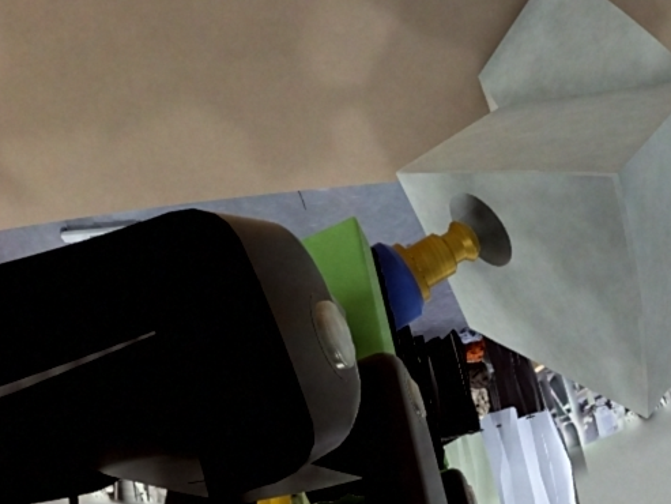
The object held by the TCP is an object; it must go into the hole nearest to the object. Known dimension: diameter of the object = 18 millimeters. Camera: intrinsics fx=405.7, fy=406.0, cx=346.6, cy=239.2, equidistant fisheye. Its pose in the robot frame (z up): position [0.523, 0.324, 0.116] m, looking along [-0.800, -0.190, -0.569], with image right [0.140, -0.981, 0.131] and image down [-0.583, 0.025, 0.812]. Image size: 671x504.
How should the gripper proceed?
Swing the object's back end 6° down in the image and 6° closer to the camera, pivoting on its leading end. Shift the object 2.1 mm farther from the camera. Then push it straight in.
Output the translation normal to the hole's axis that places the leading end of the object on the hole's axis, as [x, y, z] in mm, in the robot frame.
[-2.0, -0.3, -0.6]
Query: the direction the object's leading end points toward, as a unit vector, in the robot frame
[0.31, -0.89, -0.34]
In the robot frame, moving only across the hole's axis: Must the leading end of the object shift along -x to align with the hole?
Yes
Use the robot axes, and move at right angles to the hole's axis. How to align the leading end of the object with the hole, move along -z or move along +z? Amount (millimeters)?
0.6 mm -z
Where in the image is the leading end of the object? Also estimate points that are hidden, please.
x=470, y=237
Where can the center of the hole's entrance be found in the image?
x=479, y=230
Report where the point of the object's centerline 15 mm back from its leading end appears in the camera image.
x=413, y=271
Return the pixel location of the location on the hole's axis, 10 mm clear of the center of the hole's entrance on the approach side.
x=447, y=255
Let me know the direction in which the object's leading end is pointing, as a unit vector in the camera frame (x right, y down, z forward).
[0.87, -0.48, 0.11]
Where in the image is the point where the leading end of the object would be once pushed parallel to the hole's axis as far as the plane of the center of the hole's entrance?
x=482, y=227
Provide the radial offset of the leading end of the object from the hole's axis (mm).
2.1
